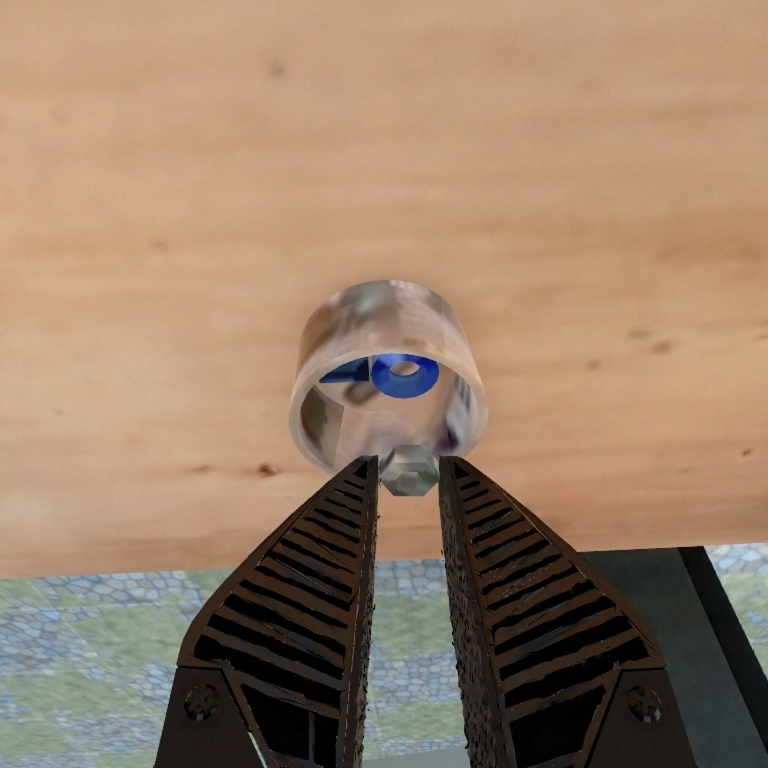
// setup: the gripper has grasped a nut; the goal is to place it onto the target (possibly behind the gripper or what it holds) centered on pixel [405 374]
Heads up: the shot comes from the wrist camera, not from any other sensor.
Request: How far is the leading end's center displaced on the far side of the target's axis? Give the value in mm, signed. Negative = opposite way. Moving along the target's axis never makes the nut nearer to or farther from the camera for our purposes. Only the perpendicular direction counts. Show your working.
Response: Leading end at (408, 462), target at (405, 374)
Gap along the axis ≈ 19.1 mm
Pushed straight on, it lands at (405, 401)
Its miss has a component of 27.5 px to the far side
Scale that way ≈ 3.07 px/mm
Offset = 27.5 / 3.07 = 9.0 mm
Answer: 9.0
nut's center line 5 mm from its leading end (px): (409, 480)
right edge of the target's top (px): (439, 372)
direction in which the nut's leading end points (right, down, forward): [0.00, -0.66, 0.75]
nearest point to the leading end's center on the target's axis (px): (408, 434)
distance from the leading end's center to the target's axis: 9.0 mm
